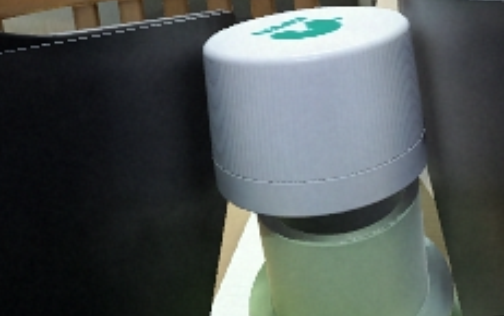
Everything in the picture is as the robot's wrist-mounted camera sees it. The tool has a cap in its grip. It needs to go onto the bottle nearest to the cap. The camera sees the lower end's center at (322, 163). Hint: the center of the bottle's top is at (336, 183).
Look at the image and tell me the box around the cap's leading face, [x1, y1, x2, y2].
[217, 122, 428, 218]

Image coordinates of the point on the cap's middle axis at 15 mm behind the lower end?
(310, 65)

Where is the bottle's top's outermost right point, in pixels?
(418, 170)

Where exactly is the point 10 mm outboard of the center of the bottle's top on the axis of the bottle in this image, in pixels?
(328, 127)

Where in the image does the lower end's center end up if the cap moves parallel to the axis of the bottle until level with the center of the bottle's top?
(327, 192)

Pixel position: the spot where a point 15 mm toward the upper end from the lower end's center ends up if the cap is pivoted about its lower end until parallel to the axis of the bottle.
(309, 73)

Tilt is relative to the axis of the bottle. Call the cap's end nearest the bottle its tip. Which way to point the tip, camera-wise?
Away from the camera.

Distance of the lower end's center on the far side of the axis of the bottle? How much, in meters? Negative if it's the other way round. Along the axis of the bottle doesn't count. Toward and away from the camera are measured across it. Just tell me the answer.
-0.0015

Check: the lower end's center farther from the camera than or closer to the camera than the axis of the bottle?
closer
